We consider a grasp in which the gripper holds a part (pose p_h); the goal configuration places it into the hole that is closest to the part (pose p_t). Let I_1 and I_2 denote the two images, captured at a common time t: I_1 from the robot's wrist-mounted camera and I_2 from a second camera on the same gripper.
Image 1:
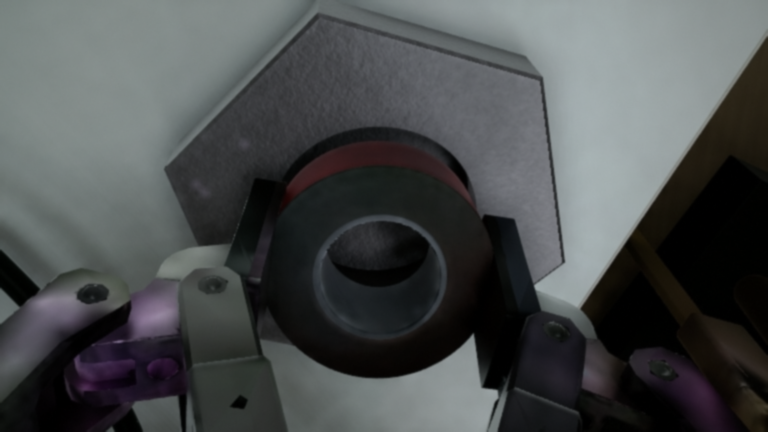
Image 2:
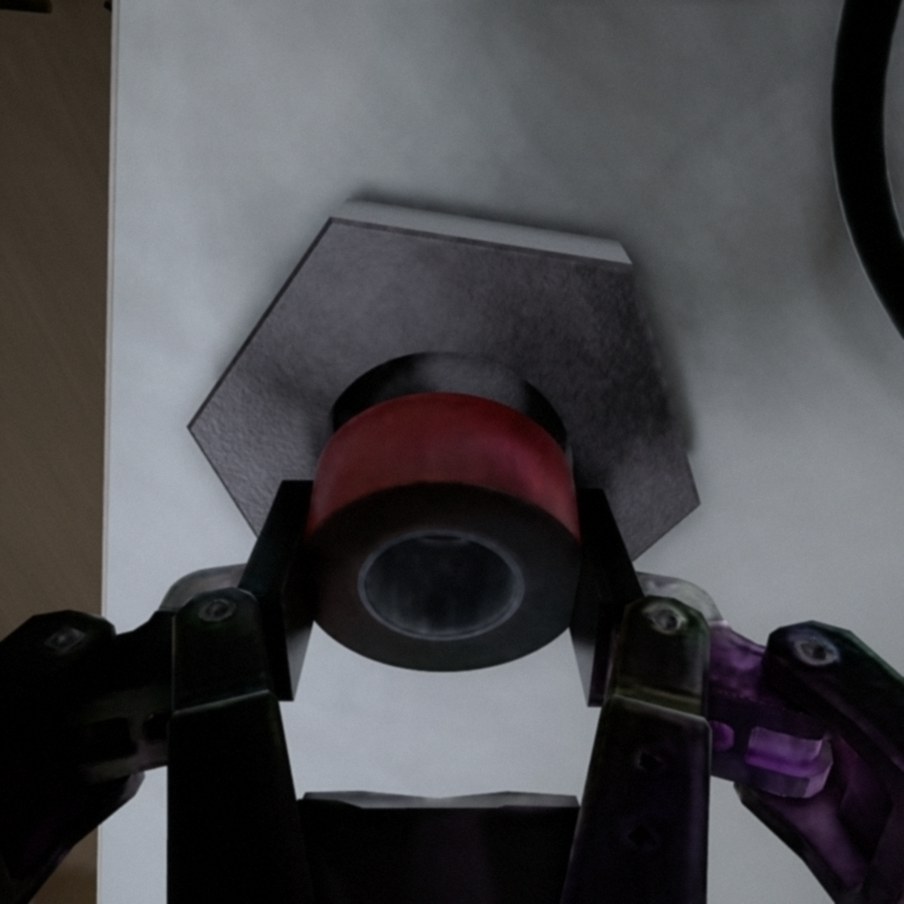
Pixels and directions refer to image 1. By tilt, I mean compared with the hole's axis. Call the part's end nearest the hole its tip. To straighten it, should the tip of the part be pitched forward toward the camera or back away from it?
The tip should be pitched forward toward the camera.
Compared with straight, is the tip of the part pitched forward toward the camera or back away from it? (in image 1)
The tip is pitched back away from the camera.
